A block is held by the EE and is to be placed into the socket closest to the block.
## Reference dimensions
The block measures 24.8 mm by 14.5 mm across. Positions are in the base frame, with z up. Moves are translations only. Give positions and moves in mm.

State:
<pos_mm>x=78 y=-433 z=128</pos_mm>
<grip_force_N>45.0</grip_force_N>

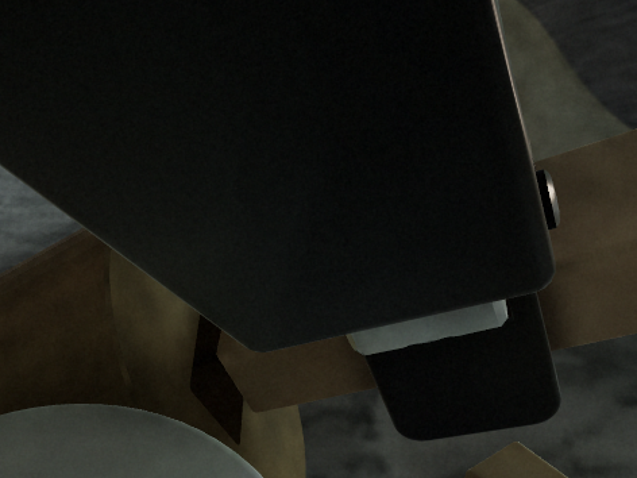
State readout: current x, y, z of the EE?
x=78 y=-433 z=128
